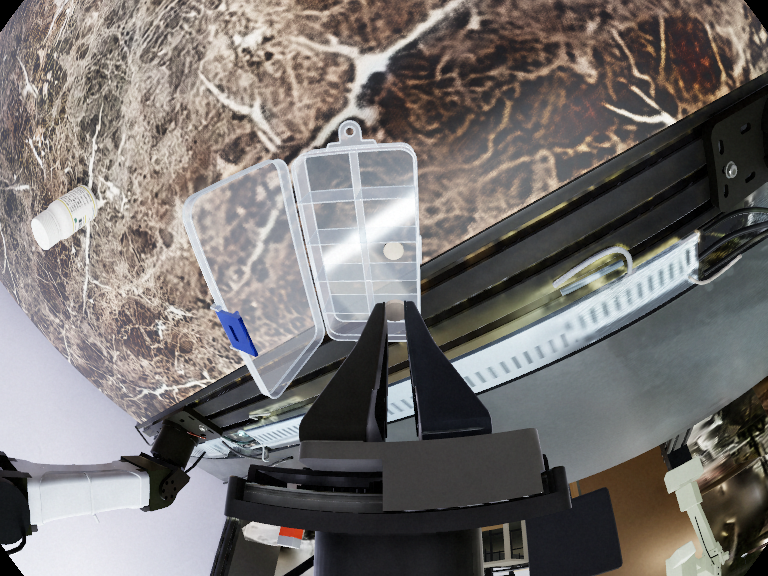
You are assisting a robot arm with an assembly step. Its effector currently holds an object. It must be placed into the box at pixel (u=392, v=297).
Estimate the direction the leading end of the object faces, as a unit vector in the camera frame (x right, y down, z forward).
[0.00, -0.59, 0.81]
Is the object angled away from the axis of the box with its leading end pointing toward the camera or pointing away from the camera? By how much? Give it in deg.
0°
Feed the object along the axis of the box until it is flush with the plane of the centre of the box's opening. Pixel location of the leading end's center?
[398, 272]
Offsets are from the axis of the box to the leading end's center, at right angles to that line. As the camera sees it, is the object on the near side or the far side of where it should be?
the near side
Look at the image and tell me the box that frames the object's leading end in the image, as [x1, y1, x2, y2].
[382, 297, 407, 316]
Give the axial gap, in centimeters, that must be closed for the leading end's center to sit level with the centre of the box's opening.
3.1 cm
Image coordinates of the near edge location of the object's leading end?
[396, 297]
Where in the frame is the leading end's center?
[395, 307]
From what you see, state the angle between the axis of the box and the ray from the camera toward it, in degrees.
38
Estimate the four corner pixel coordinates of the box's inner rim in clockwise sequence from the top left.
[365, 281], [417, 280], [418, 312], [370, 313]
